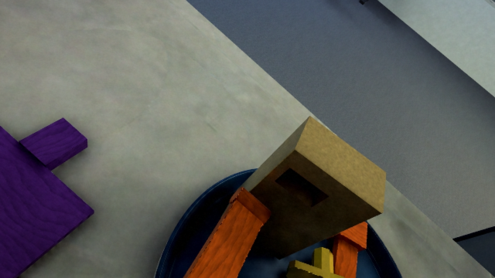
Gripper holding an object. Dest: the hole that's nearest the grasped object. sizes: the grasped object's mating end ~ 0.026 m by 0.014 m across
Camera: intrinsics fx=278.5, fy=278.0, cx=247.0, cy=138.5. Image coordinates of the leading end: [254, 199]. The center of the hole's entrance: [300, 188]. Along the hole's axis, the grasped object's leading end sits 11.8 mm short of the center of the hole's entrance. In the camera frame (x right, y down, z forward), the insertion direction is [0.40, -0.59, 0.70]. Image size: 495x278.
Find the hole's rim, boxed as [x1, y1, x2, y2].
[274, 167, 329, 207]
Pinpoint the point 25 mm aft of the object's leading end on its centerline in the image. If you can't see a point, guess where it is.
[238, 227]
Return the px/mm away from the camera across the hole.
1.0
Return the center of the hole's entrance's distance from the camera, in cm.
19.1 cm
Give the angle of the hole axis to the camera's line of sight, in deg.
50
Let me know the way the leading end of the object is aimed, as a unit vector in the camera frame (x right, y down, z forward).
[0.42, -0.56, 0.72]
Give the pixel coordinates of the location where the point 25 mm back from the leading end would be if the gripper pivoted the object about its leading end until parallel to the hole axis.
[239, 229]
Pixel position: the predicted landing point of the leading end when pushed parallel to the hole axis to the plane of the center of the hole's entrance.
[260, 187]
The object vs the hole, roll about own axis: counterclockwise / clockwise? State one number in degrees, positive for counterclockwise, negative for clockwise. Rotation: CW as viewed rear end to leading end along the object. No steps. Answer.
-6
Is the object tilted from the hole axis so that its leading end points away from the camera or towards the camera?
Away
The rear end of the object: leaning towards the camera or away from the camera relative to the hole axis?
Towards
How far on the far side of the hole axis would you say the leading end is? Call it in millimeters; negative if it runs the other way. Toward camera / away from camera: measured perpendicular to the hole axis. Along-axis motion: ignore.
17.6
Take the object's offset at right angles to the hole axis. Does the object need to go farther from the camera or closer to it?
Closer to the camera, by 17.6 mm.
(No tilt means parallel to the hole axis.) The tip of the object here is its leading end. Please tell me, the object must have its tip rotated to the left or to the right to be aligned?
To the left.
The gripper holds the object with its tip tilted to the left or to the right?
The tip is tilted to the right.
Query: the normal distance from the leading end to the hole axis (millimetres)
30.9
